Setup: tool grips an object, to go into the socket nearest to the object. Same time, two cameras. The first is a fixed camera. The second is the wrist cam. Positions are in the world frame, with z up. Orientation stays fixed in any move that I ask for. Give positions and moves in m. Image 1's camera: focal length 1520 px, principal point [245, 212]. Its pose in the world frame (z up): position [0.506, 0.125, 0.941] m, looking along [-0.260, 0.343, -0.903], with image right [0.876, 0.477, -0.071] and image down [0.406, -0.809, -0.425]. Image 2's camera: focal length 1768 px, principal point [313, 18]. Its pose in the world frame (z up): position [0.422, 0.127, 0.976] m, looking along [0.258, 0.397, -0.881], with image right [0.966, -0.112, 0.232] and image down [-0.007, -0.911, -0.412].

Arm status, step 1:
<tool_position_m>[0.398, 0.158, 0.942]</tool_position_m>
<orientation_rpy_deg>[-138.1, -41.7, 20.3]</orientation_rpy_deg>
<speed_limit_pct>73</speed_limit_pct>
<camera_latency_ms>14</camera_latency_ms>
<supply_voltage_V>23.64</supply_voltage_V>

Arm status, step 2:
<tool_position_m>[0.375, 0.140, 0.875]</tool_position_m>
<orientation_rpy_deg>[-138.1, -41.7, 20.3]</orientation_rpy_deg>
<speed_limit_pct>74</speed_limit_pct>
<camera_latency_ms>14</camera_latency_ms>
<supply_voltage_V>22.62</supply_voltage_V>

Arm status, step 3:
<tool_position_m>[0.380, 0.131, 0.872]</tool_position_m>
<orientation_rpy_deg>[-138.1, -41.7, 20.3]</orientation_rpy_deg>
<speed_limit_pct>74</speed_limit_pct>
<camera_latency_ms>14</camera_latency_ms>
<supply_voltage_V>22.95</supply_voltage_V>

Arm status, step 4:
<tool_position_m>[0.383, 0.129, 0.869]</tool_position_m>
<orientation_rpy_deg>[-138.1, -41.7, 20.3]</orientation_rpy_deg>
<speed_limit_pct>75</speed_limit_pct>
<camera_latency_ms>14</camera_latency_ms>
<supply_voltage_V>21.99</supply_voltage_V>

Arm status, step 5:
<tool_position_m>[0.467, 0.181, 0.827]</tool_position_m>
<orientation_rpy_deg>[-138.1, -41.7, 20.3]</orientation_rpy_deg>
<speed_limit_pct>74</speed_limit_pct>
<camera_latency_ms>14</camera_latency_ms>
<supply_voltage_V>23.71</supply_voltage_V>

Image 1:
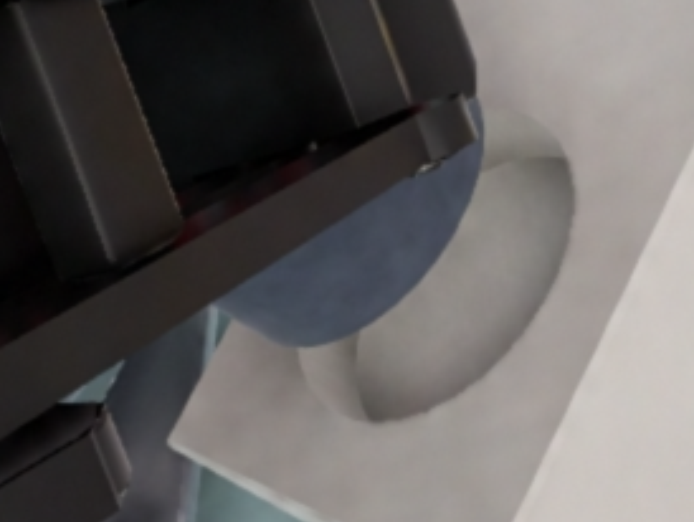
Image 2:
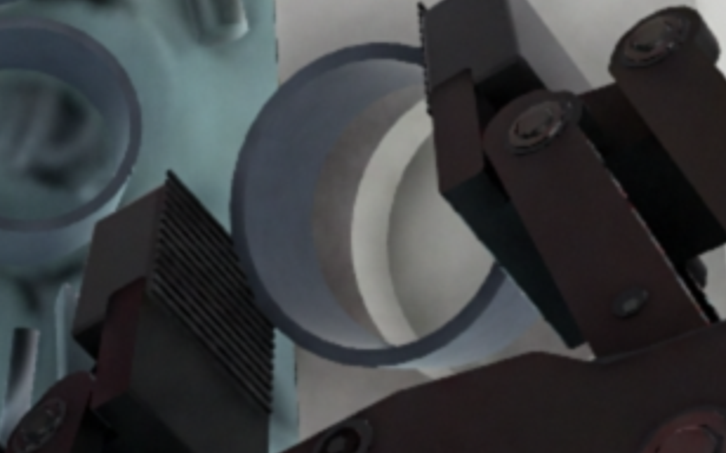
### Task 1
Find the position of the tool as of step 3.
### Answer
[0.380, 0.131, 0.872]

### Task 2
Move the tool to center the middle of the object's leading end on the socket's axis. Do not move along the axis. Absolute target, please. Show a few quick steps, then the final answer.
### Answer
Now at [0.467, 0.181, 0.827]
Move by [0.002, -0.002, 0.002]
x: 0.467 + 0.002 = 0.469
y: 0.181 - 0.002 = 0.179
z: 0.827 + 0.002 = 0.829
=> [0.469, 0.179, 0.829]

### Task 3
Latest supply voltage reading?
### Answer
23.71 V
